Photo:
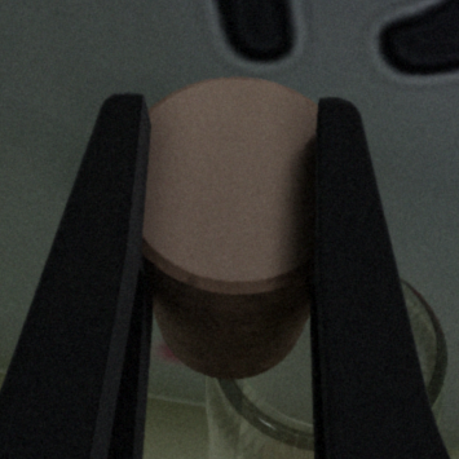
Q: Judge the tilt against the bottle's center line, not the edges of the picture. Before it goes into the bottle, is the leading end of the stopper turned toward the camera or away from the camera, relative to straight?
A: away

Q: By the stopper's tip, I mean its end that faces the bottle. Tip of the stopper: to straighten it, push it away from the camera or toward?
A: Toward

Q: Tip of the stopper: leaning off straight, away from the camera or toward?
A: Away

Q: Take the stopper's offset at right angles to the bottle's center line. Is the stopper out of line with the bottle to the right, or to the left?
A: left

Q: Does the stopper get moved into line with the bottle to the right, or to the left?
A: right

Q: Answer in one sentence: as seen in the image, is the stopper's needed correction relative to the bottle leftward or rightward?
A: Its needed correction is rightward.
